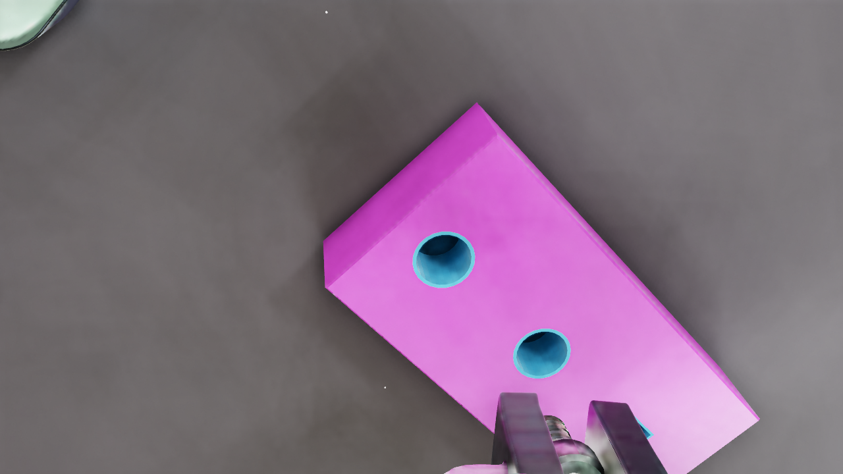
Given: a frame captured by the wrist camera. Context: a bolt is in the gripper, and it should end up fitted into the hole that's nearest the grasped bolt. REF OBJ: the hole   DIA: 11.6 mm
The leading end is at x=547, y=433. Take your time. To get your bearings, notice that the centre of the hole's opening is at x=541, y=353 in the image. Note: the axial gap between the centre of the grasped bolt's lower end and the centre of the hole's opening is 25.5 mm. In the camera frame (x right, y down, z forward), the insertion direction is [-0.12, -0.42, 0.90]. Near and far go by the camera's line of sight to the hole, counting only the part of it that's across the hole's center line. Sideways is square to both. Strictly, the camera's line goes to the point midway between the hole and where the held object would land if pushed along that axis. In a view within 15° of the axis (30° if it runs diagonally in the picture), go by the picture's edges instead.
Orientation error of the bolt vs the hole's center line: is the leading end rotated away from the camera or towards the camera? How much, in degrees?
away, 14°

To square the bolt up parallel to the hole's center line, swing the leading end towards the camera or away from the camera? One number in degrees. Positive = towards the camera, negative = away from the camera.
14

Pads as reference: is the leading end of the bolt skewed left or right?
left
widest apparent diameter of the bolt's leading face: 40 px
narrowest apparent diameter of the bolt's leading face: 37 px
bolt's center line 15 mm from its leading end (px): x=563, y=468
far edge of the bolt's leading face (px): x=554, y=450
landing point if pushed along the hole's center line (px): x=518, y=362
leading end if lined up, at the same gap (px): x=573, y=423
